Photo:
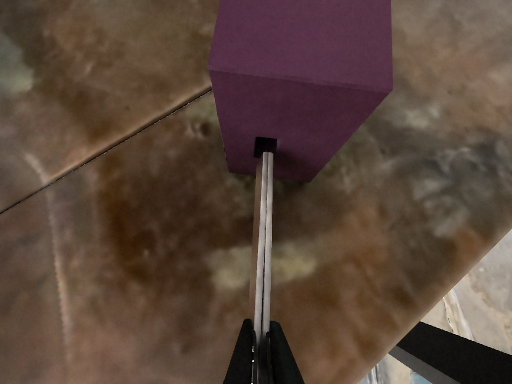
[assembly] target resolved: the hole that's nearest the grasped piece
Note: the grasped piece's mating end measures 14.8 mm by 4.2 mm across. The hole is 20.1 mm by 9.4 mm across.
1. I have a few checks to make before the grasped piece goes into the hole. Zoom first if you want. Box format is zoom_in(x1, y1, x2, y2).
zoom_in(140, 70, 350, 280)
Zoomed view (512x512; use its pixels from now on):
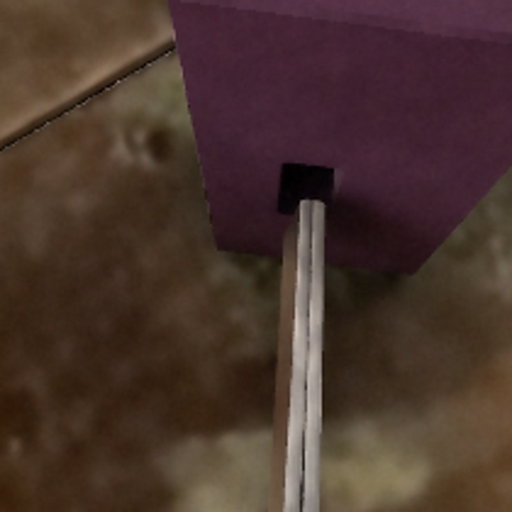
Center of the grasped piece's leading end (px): (303, 217)
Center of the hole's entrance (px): (307, 193)
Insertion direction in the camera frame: [0.12, -0.96, 0.25]
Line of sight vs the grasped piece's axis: 66.6°
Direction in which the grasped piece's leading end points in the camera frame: [0.05, -0.96, 0.27]
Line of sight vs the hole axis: 65.5°
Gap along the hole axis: 3 mm
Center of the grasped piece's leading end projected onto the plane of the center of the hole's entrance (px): (305, 200)

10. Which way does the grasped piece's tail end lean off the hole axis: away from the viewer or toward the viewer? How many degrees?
1.2° toward

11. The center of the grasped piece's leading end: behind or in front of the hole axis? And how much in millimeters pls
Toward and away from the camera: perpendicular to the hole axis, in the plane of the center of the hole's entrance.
3 mm behind

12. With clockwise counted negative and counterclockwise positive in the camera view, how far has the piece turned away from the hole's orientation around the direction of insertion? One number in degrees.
-7.7°

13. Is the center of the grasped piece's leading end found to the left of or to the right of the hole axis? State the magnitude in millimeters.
0 mm
